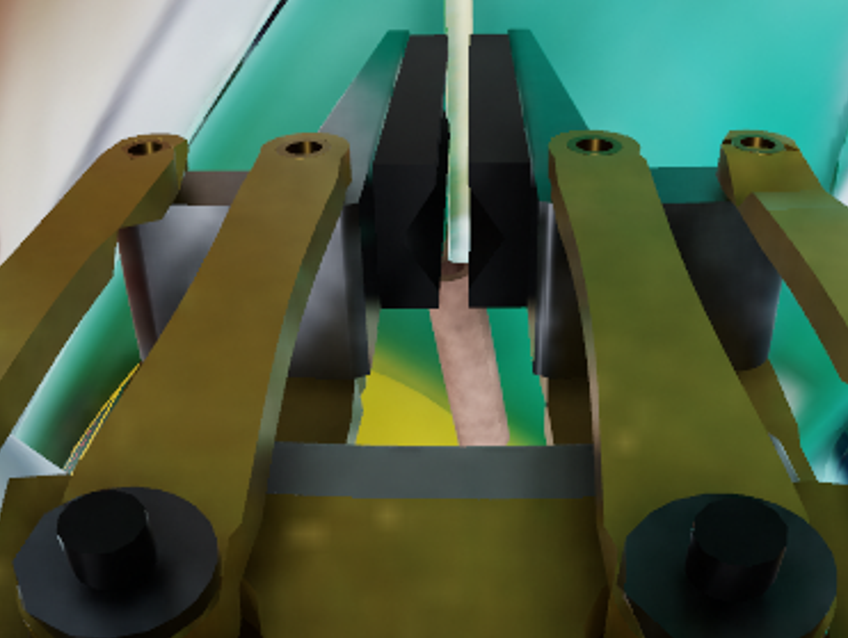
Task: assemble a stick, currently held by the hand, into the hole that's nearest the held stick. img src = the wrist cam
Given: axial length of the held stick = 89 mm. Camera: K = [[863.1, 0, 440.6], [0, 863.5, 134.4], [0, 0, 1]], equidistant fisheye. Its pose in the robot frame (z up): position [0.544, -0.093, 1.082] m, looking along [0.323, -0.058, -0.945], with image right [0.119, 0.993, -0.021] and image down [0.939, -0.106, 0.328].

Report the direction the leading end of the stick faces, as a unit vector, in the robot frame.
[0.99, -0.10, 0.13]
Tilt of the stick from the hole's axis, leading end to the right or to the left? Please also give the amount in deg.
9° left
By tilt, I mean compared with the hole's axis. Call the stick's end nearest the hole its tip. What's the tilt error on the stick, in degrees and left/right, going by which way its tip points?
9° left
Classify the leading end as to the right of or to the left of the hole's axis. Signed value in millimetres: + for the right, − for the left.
2.8
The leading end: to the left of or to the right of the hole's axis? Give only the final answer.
right
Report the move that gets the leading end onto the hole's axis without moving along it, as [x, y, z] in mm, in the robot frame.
[0.2, -2.6, 1.9]
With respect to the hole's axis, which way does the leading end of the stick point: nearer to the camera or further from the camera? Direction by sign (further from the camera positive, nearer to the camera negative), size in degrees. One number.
-6
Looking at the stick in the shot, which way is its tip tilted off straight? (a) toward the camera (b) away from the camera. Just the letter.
a
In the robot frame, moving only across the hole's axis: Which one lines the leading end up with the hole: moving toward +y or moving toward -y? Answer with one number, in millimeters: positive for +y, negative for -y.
-2.6
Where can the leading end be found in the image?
(462, 258)
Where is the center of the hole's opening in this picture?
(449, 267)
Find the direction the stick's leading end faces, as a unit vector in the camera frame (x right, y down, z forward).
[0.02, 0.98, 0.21]
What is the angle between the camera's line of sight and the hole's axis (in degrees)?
63
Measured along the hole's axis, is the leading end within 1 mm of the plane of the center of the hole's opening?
yes
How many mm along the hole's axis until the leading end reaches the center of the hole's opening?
0.7 mm
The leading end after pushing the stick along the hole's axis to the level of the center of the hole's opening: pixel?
(462, 261)
